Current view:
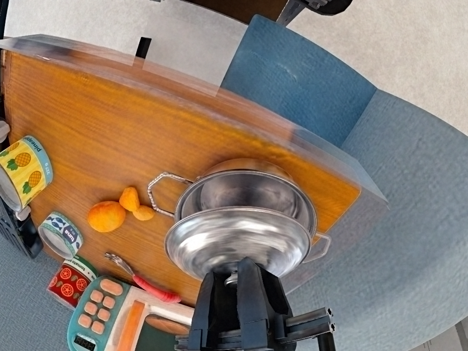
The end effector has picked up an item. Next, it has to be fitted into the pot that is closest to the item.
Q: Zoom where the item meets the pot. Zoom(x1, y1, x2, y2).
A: zoom(110, 71, 390, 351)
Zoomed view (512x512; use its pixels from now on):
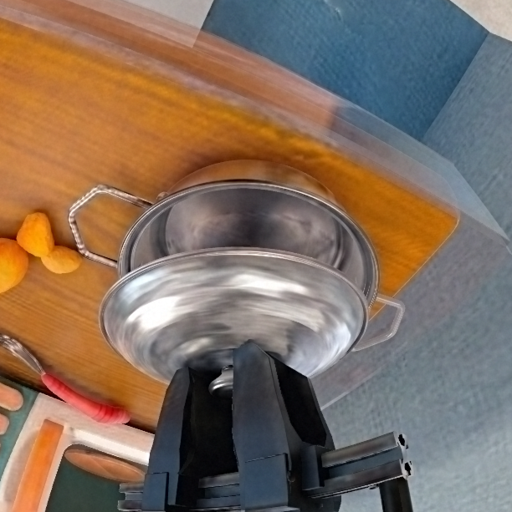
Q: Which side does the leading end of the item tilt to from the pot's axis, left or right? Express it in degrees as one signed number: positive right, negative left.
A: -5.6
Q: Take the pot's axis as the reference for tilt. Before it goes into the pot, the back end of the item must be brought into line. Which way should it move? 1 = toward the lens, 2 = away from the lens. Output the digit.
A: 1
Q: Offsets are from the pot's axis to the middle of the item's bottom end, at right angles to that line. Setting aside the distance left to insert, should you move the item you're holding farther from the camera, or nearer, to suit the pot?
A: Nearer
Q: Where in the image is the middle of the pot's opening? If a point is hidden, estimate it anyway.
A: (246, 296)
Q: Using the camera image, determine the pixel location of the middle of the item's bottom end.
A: (235, 333)
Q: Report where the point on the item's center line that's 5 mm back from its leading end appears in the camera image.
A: (235, 345)
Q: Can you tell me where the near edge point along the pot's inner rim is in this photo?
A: (257, 185)
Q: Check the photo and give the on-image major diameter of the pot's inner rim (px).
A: 254
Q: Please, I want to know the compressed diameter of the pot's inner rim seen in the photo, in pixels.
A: 177
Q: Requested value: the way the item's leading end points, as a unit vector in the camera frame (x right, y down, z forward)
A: [0.00, -0.62, 0.78]
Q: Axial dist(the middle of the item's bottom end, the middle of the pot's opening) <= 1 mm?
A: no
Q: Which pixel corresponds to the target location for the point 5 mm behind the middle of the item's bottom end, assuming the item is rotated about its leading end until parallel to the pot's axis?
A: (234, 344)
